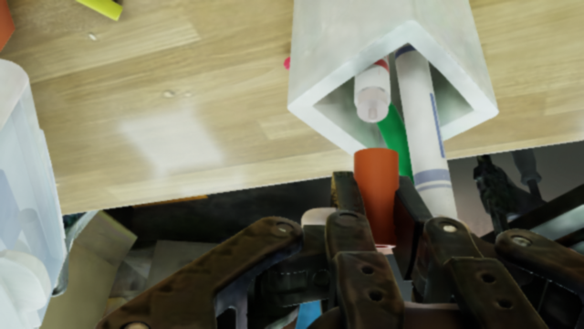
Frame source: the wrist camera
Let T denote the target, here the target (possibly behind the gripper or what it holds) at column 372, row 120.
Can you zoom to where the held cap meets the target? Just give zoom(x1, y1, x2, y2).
zoom(310, 80, 470, 240)
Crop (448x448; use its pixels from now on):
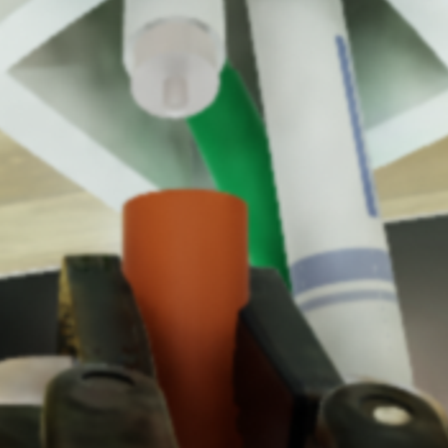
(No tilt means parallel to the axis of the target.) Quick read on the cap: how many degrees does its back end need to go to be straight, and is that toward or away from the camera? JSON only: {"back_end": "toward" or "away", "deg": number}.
{"back_end": "toward", "deg": 21}
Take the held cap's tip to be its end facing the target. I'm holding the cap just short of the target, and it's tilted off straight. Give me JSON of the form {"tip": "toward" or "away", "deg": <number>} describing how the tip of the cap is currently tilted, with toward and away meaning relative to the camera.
{"tip": "toward", "deg": 21}
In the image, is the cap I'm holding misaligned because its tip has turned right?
Yes
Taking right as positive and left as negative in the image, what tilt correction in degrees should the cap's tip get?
-3°
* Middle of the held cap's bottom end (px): [184, 206]
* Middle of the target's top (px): [175, 112]
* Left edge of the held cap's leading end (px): [121, 207]
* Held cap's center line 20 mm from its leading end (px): [185, 360]
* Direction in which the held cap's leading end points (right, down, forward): [0.04, -0.97, 0.26]
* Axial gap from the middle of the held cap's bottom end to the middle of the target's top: 15.8 mm
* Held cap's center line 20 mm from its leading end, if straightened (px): [193, 339]
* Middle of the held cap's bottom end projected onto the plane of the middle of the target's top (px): [177, 113]
